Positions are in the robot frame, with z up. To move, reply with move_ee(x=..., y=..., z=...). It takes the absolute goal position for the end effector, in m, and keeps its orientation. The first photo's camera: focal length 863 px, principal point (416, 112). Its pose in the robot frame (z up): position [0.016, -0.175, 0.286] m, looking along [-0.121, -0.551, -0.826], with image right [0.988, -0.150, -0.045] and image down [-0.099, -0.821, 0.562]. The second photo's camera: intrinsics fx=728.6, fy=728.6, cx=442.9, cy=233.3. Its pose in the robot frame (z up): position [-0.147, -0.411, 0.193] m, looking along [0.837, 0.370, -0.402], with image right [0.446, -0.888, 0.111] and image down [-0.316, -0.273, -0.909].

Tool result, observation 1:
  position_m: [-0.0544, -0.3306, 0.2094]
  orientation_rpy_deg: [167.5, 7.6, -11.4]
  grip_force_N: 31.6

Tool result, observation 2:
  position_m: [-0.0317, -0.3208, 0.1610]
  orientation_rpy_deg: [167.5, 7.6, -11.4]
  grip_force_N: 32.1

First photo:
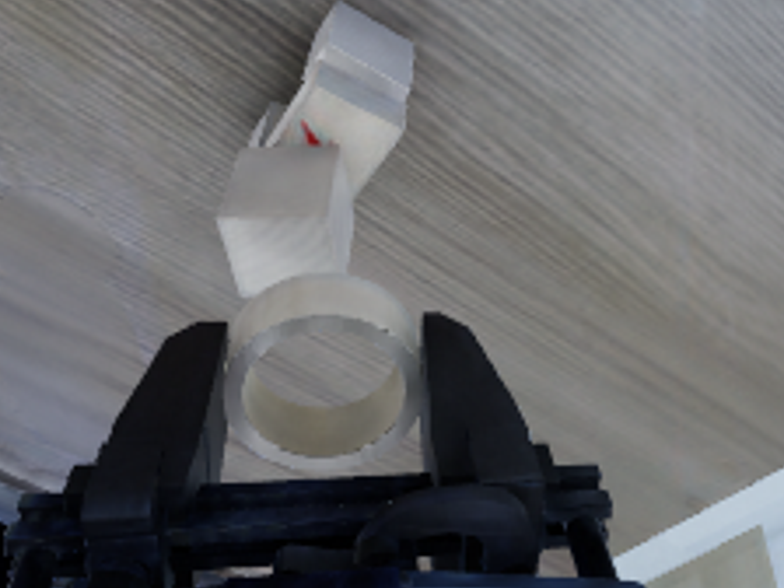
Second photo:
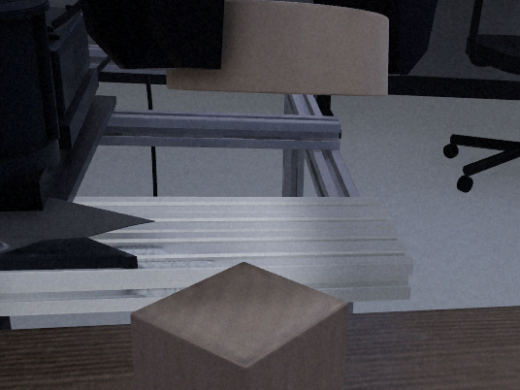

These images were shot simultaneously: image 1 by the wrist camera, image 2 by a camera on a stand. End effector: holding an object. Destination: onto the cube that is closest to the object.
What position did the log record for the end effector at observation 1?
[-0.0544, -0.3306, 0.2094]
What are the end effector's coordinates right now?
[-0.0317, -0.3208, 0.1610]
